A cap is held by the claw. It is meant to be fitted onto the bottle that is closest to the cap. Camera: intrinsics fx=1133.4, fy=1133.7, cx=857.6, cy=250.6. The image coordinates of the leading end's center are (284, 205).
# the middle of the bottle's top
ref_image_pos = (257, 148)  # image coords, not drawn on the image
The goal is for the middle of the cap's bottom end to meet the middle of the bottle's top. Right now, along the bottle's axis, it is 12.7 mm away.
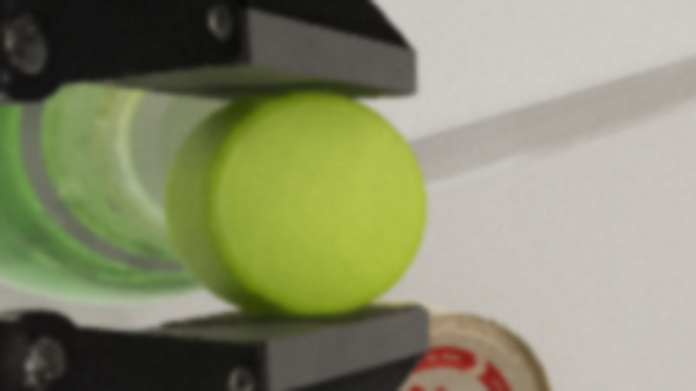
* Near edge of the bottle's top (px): (157, 131)
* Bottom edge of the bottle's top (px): (242, 237)
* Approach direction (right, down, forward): [-0.76, -0.11, 0.64]
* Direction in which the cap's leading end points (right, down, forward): [-0.79, -0.01, 0.62]
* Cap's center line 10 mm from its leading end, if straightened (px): (317, 211)
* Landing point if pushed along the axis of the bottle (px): (245, 198)

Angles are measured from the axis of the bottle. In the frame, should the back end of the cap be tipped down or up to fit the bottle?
down

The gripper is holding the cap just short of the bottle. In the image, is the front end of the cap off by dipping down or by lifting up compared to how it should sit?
down

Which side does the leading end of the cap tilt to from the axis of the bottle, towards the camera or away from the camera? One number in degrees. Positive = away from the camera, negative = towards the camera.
-1.1
